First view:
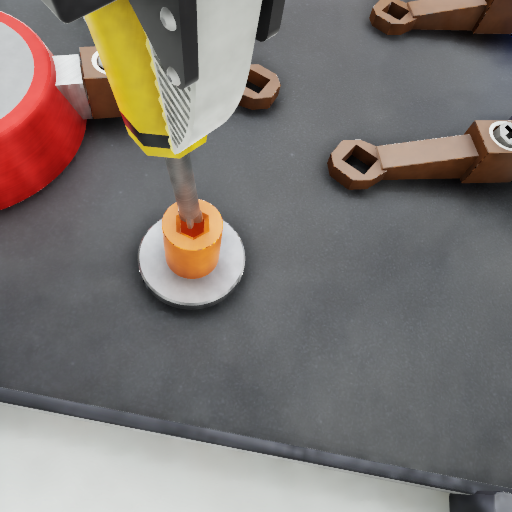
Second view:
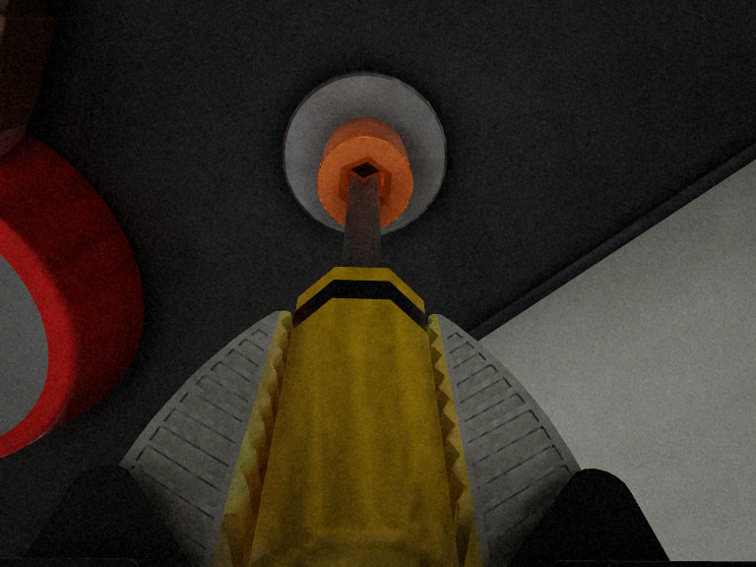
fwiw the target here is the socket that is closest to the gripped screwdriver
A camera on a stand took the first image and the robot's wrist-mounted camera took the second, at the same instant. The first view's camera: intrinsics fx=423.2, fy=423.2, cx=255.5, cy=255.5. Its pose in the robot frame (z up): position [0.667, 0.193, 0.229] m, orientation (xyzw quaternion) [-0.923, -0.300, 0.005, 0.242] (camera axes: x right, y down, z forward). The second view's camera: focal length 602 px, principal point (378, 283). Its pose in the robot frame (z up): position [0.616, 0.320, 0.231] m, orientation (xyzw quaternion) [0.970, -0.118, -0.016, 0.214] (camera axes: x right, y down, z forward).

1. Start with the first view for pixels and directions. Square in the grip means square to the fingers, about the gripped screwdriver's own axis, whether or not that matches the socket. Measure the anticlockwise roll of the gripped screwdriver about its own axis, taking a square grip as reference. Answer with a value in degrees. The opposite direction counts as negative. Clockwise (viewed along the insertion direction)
-1
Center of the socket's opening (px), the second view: (364, 185)
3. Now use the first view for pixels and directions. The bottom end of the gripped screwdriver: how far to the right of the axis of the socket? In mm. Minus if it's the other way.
-0.3
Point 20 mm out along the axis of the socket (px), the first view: (192, 198)
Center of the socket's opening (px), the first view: (192, 223)
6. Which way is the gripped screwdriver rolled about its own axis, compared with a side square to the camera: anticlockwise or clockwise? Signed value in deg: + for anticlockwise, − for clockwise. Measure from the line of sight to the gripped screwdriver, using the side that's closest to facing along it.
25
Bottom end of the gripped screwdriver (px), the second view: (363, 187)
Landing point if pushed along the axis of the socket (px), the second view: (363, 185)
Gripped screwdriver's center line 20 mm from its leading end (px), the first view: (186, 198)
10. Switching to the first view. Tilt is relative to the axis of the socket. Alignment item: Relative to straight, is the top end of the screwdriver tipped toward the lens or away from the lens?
The top end is tipped 4° toward the lens.
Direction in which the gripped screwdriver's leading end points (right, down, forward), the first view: [-0.04, 0.38, 0.92]
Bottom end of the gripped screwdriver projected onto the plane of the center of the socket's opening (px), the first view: (192, 223)
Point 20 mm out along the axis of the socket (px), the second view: (364, 205)
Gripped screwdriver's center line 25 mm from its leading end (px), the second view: (362, 226)
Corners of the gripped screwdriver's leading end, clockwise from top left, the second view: (350, 174), (377, 175), (376, 199), (350, 198)
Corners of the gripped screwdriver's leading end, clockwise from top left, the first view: (180, 219), (193, 210), (203, 222), (190, 231)
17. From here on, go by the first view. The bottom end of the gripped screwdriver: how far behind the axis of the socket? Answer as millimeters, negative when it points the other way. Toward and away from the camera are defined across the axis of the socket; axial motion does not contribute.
0.2
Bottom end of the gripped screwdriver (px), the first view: (192, 220)
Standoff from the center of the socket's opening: 1.9 mm
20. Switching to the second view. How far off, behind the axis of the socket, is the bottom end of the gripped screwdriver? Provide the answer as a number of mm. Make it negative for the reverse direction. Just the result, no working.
0.1
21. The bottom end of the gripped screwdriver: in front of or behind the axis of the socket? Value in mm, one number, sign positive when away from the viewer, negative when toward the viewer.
0.1
